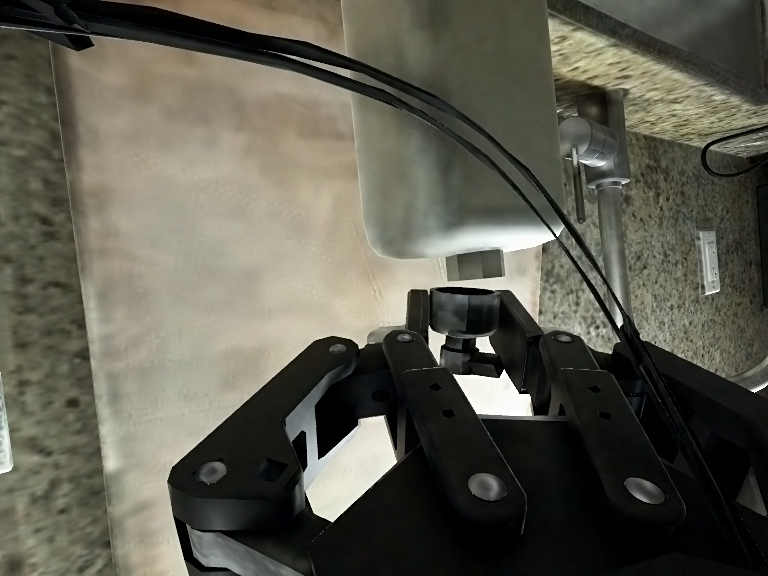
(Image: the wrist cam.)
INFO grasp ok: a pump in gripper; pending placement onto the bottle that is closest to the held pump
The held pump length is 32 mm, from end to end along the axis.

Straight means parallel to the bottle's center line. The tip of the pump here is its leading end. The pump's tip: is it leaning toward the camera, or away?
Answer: toward

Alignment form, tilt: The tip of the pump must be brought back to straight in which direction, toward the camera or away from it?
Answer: The tip must be brought back 6° away from the camera.

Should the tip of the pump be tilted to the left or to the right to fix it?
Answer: The tip should be tilted to the left.

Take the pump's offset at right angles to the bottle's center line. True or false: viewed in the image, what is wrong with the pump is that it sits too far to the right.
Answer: False
